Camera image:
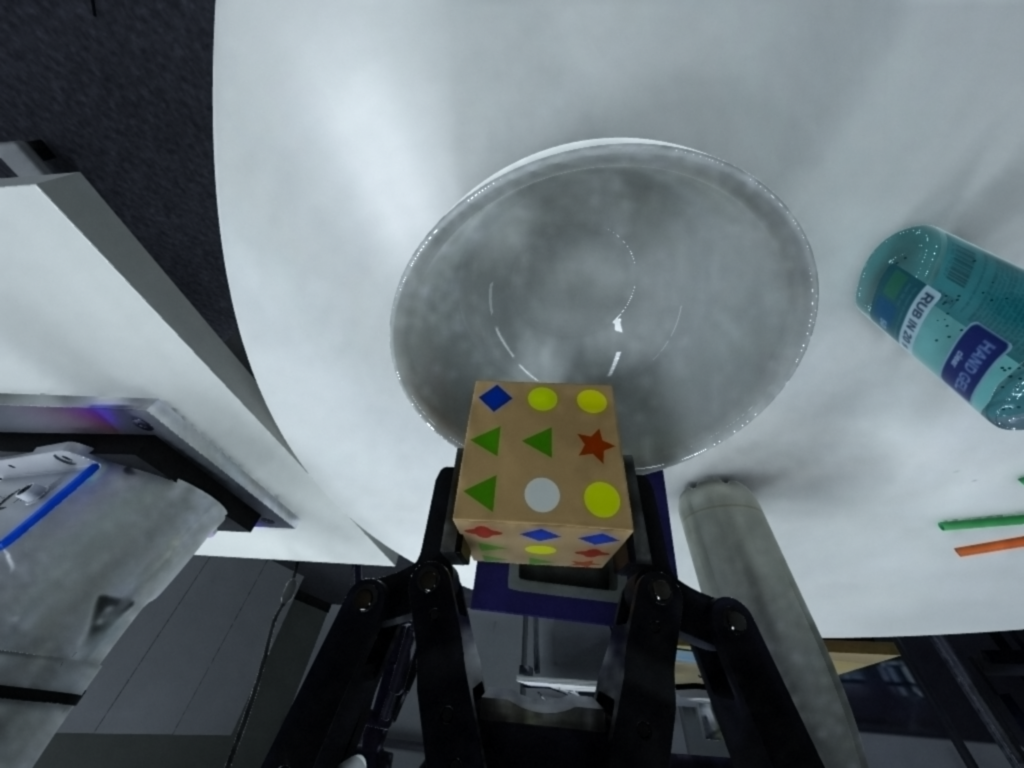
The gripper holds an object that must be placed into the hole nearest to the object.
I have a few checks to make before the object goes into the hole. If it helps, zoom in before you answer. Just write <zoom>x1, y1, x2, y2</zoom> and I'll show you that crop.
<zoom>350, 370, 690, 710</zoom>
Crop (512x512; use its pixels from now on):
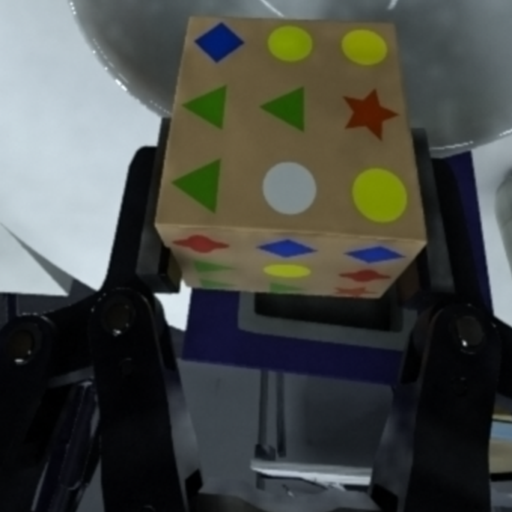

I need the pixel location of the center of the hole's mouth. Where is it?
(329, 241)

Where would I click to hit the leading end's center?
(283, 197)

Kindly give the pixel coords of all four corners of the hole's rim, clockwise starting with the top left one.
(265, 162), (396, 179), (404, 333), (252, 315)

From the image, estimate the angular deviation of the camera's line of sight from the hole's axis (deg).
16

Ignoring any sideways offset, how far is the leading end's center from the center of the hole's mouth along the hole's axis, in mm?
59.7 mm

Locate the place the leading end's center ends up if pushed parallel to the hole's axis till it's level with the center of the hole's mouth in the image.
(261, 232)

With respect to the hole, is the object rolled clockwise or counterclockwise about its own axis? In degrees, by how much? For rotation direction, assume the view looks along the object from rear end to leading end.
3° counterclockwise

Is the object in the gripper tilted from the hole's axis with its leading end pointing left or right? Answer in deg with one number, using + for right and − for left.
7

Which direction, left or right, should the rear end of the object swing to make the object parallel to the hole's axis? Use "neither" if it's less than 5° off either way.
Right

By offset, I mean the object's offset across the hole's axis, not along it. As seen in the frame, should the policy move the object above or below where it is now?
Below

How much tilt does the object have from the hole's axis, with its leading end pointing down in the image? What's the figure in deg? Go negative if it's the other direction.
7

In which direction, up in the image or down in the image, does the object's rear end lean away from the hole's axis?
Up
